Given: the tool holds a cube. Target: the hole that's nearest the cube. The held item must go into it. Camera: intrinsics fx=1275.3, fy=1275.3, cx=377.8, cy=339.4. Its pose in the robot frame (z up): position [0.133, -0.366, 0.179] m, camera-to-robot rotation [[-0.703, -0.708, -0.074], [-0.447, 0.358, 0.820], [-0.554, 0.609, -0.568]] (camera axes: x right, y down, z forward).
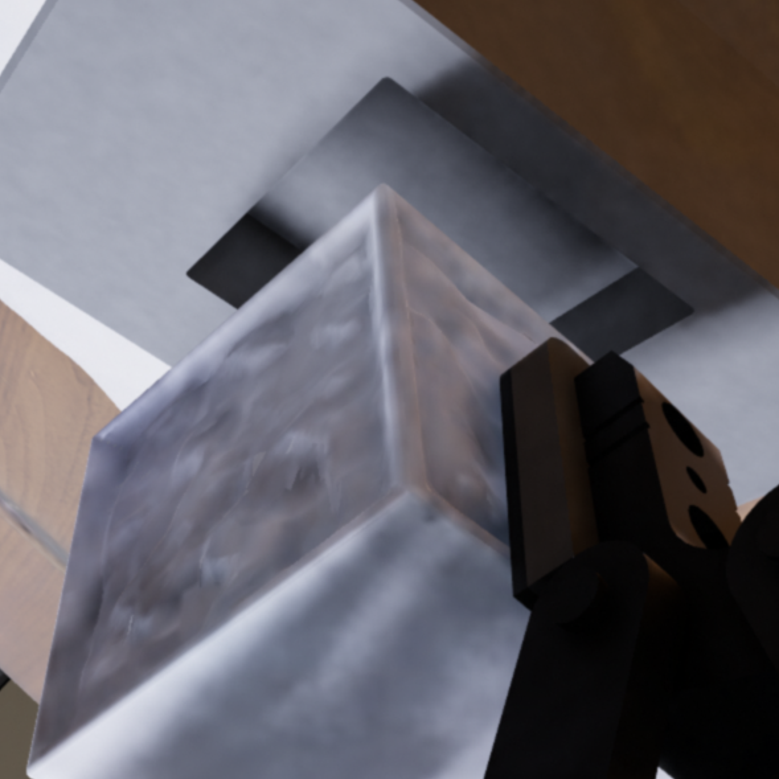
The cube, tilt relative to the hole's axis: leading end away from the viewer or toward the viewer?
Away
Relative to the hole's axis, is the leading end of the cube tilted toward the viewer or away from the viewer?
Away
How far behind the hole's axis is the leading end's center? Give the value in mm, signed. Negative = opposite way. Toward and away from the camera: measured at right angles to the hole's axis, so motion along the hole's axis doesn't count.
-0.3
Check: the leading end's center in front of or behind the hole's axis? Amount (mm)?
In front, 0.3 mm
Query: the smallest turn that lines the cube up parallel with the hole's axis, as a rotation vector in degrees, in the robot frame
[-20, 9, -5]
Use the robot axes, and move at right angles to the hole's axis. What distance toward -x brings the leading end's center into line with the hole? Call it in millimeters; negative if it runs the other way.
+0.6
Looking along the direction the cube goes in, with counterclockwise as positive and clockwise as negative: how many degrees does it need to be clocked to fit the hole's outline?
9°
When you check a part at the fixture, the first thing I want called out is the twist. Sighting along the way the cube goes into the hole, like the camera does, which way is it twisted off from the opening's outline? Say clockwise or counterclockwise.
clockwise
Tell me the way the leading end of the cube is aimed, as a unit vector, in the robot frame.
[0.40, 0.45, -0.80]
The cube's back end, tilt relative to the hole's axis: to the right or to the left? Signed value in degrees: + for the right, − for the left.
+15
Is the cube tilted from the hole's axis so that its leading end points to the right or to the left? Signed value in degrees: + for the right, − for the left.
-15
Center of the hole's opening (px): (423, 291)
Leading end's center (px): (373, 424)
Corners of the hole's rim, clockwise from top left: (184, 274), (386, 74), (697, 311), (450, 450)
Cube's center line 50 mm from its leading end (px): (395, 753)
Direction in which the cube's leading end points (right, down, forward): [-0.05, -0.61, 0.79]
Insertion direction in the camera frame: [0.27, -0.74, 0.61]
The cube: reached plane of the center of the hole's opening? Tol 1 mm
No
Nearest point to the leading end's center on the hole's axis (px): (377, 426)
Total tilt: 22°
